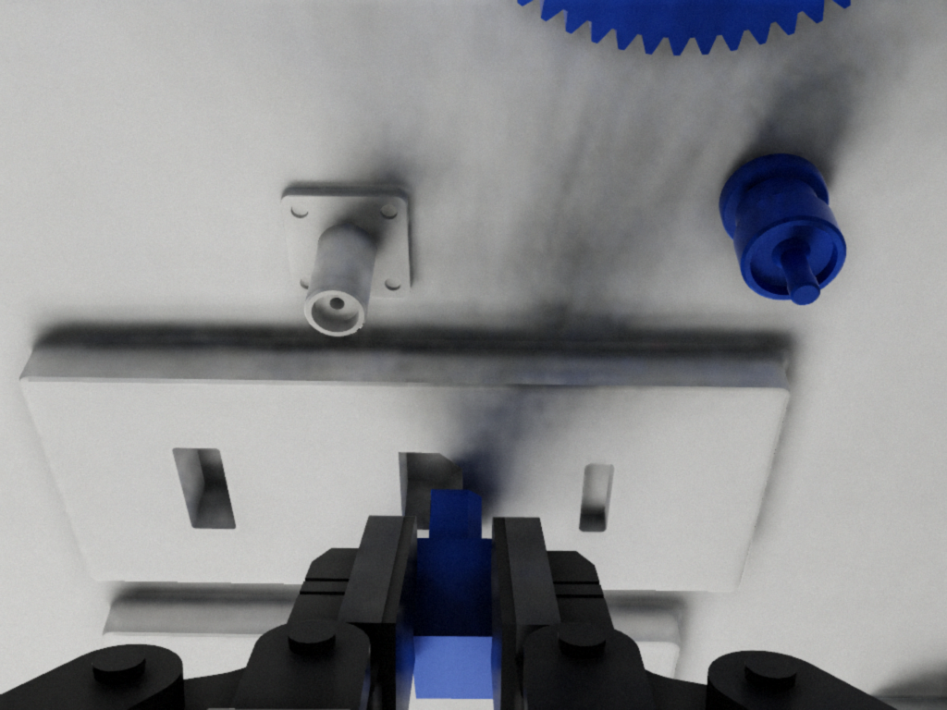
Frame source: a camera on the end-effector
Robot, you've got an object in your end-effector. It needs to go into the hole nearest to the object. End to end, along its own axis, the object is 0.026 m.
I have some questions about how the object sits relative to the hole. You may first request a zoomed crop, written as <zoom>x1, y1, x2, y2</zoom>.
<zoom>320, 380, 650, 710</zoom>
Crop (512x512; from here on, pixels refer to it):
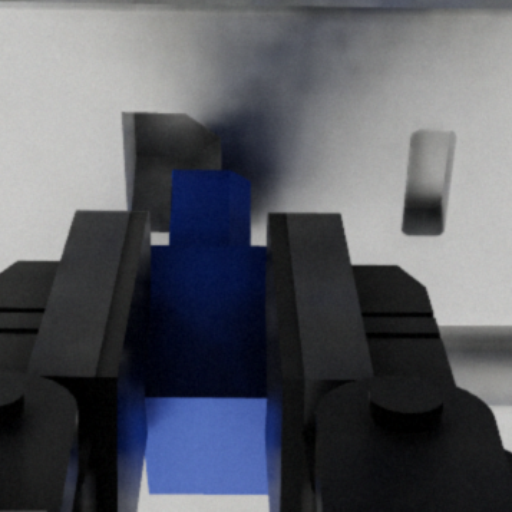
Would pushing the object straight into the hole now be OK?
Not yet. Swing the object's rear end 8 deg to the near side, pivoting on its leading end. Move the object 4 mm left and 3 mm to the near side. Then guide it straight in.
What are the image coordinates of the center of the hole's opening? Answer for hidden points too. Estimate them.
(173, 175)
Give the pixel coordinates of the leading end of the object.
(212, 213)
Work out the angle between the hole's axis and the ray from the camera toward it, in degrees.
48
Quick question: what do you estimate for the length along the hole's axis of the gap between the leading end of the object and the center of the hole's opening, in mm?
3
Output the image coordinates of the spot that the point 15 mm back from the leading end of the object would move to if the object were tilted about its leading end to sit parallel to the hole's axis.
(208, 330)
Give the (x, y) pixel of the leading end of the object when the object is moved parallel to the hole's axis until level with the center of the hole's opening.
(213, 193)
